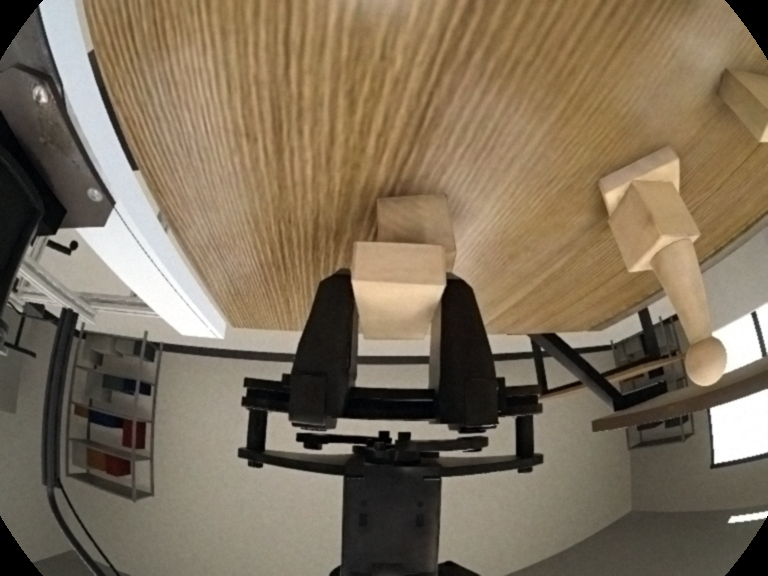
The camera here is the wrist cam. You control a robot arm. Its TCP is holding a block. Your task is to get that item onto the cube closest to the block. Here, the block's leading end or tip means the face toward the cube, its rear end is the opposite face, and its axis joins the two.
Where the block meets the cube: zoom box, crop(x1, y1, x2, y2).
crop(280, 180, 510, 410)
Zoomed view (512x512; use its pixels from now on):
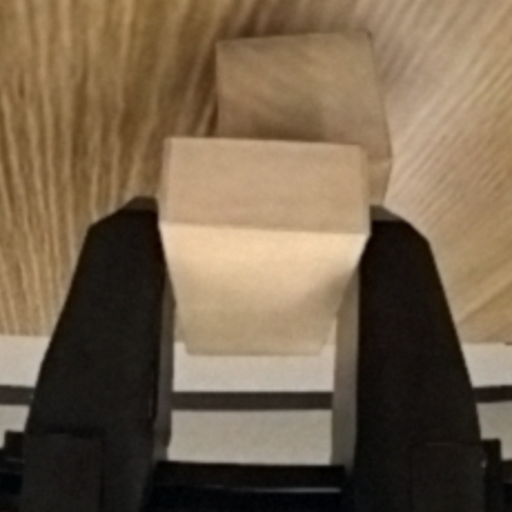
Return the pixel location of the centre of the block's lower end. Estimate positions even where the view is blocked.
(258, 232)
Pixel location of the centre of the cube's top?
(306, 209)
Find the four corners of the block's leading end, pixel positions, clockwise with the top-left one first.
(164, 134), (367, 140), (317, 295), (187, 292)
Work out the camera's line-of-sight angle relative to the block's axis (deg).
63.6°
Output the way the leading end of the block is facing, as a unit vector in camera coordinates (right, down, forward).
[0.03, -0.90, 0.43]
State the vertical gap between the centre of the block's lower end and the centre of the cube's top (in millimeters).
5 mm
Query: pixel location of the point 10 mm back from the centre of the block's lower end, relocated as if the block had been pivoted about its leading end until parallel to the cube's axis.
(261, 284)
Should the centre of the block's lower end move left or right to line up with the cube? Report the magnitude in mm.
right, 9 mm
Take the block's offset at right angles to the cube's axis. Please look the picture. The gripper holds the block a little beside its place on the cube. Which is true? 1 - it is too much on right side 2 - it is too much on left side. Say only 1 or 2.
2
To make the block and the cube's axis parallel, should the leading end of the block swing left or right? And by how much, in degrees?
left, 4.0°
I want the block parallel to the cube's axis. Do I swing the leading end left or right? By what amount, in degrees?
left, 4.0°
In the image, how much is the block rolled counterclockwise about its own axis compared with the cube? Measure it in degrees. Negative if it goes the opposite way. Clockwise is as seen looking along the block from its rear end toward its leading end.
-4.6
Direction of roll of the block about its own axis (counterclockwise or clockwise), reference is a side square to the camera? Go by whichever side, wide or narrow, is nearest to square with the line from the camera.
clockwise
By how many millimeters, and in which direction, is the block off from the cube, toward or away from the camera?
2 mm toward the camera
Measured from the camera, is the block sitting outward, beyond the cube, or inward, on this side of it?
Inward
